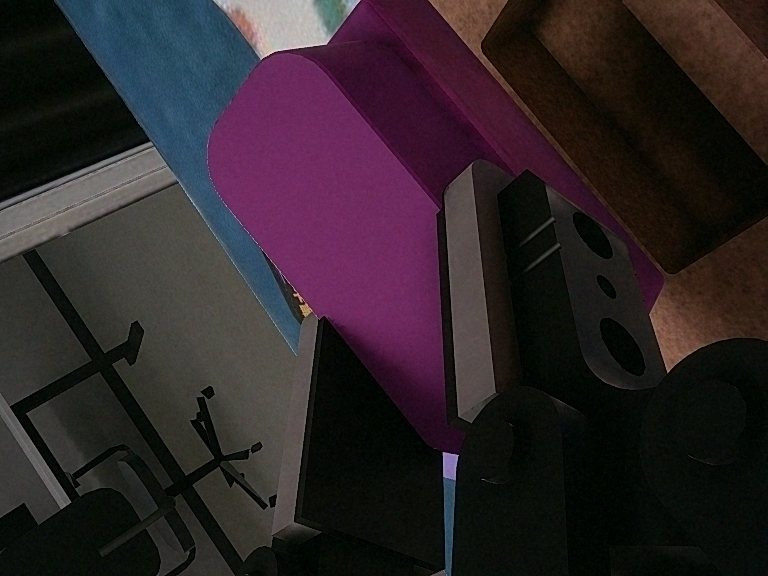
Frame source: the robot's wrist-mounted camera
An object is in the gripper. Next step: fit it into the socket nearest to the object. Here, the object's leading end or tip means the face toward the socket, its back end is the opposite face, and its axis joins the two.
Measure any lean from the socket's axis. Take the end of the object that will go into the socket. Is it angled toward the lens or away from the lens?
Away from the lens

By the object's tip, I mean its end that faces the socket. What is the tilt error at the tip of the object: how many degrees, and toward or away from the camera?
24° away from the camera

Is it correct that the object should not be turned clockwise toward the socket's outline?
Yes

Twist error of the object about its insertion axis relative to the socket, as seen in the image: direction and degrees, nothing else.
clockwise 2°

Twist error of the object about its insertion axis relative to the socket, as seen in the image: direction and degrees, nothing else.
clockwise 2°

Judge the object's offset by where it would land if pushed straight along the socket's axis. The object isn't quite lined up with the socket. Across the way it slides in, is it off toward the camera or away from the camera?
away

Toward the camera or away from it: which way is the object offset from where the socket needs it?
Away

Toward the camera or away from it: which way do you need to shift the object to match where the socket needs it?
Toward
